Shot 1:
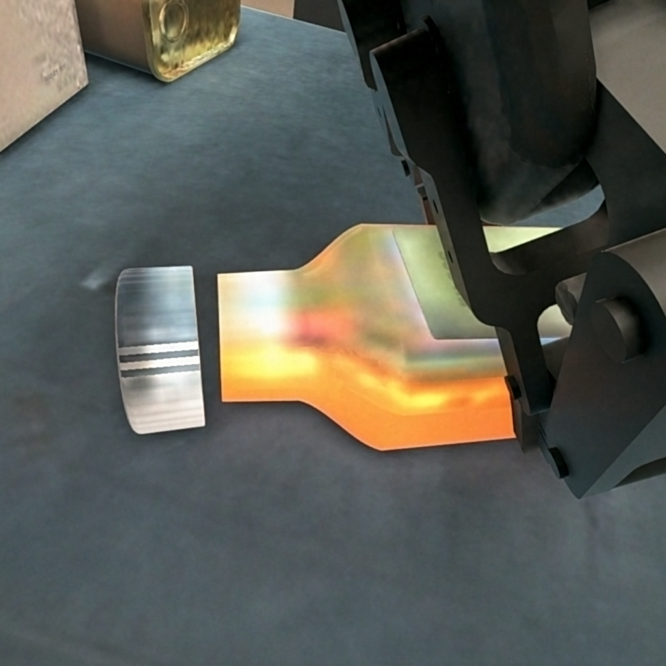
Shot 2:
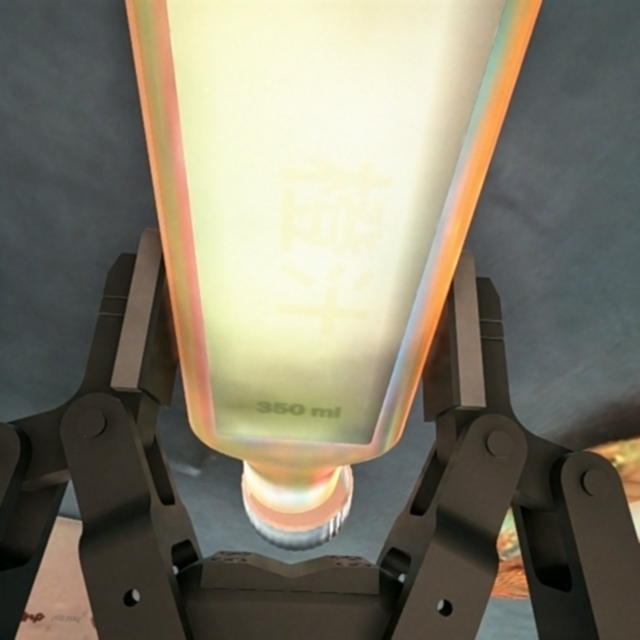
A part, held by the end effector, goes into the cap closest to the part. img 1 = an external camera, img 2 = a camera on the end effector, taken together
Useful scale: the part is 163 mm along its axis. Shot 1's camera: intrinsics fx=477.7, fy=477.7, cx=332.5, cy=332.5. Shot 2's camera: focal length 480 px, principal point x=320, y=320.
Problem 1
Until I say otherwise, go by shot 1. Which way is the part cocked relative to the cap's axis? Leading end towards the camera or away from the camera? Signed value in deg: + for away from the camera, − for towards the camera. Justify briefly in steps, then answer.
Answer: If it were straight, the part would be seen about 92° from end-on
It's seen about 90° from end-on
Its tail end leans 92 - 90 = 2° towards the camera, so its leading end points away from the camera
Answer: 2
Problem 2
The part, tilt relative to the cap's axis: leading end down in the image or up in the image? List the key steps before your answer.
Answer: Leading end at x=219, y=337
50 mm back along its center line: x=399, y=331
If it were straight, that would be at x=396, y=323
The difference has a component of 7.9 px down in the image
At about 3.48 px/mm, that's 7.9 / 3.48 = 2.3 mm
Its tail end leans asin(2.3 / 50) = 3° that way, so its leading end points up in the image
Answer: Up
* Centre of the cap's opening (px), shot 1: x=198, y=345
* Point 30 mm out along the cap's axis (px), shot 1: x=312, y=336
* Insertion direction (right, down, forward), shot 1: [-0.96, 0.08, -0.27]
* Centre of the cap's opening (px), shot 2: x=297, y=477
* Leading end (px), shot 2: x=292, y=468
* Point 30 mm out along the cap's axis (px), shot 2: x=296, y=426
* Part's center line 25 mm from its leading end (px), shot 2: x=295, y=426
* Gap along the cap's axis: 5.6 mm
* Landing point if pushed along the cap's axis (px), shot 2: x=292, y=477
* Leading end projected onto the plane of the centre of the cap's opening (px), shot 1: x=197, y=339
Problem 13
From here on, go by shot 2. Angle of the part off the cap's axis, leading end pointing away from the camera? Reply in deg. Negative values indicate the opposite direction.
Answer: 0
